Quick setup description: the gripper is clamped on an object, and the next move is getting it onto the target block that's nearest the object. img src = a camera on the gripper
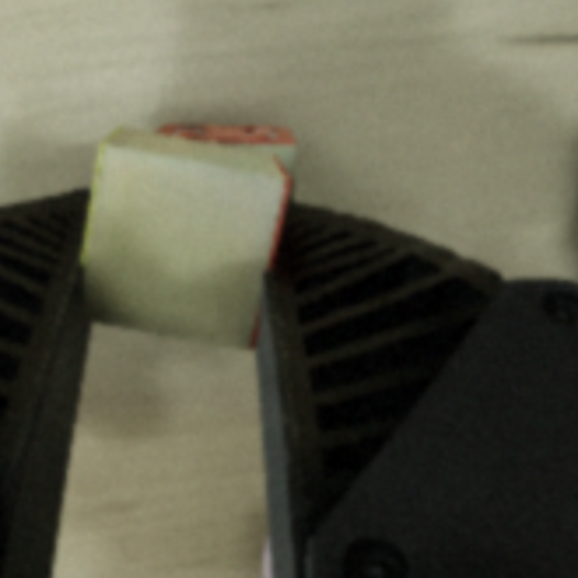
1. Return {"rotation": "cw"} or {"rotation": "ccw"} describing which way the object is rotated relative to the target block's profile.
{"rotation": "cw"}
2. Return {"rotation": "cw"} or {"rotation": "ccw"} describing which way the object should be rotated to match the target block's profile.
{"rotation": "ccw"}
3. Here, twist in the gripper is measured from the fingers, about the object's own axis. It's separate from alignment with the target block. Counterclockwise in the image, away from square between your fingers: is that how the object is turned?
No
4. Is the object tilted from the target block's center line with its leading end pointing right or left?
Left
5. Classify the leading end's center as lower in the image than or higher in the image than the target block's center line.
Higher
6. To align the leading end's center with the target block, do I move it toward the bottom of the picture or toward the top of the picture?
Down
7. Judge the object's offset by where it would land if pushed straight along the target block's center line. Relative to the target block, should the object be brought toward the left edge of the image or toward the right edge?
It should be brought toward the right edge.
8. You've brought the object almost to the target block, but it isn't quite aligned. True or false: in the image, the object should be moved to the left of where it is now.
False
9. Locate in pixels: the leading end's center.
(184, 214)
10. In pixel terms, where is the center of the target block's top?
(220, 213)
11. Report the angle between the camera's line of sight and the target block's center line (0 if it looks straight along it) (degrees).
12
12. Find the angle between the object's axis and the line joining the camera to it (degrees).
12
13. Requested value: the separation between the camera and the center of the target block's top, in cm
16.4 cm
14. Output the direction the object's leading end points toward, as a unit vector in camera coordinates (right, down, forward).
[0.00, -0.23, 0.97]
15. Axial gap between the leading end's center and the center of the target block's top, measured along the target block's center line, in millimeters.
Unclear from nearly end-on: about 0 to 14 mm. A side view would help.
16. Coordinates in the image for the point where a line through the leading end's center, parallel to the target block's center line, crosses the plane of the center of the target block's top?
(187, 207)
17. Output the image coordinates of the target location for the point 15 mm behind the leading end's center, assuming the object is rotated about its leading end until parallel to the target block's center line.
(177, 231)
